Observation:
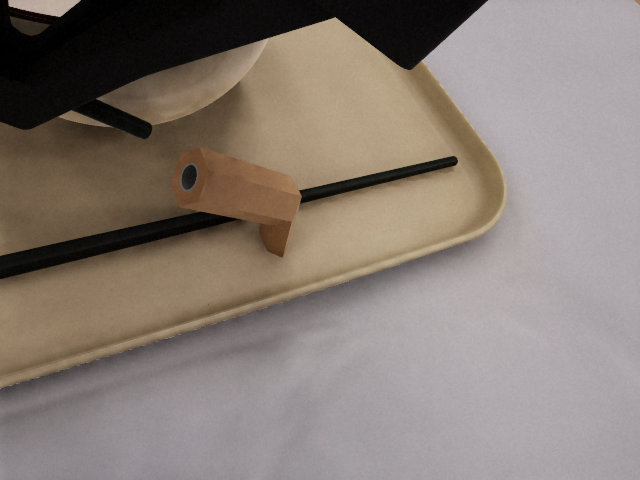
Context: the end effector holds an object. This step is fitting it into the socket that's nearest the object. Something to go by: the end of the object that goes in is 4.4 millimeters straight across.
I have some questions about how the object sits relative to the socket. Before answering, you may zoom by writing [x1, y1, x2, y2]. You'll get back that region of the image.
[110, 100, 260, 250]
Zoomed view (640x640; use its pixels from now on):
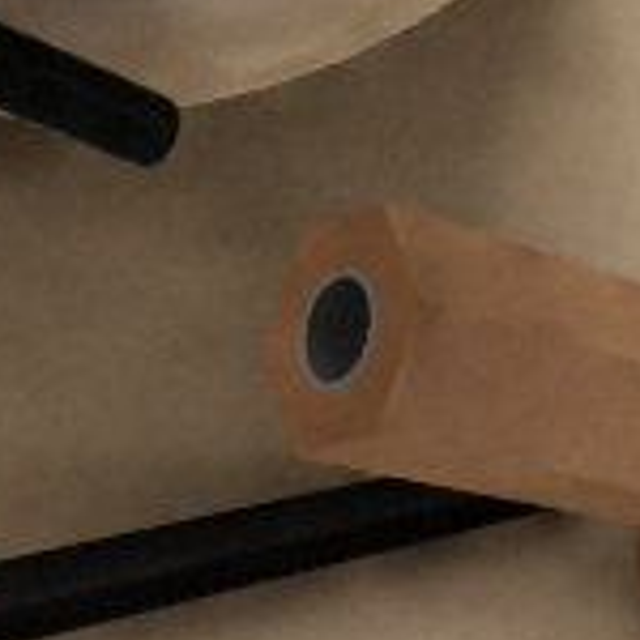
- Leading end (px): (169,139)
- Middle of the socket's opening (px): (337,329)
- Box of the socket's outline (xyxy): [305, 277, 369, 382]
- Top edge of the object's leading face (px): (182,103)
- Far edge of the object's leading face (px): (156,137)
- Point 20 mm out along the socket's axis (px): (34,252)
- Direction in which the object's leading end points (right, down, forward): [0.72, 0.26, 0.65]
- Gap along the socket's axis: 14.4 mm
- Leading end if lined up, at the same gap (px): (127,275)
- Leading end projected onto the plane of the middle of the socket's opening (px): (377,204)
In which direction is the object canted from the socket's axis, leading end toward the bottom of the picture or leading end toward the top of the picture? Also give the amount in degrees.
Down, 6°
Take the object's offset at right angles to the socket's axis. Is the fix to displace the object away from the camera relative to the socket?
Yes
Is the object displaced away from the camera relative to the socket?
No
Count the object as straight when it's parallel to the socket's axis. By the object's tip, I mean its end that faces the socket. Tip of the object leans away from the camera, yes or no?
No
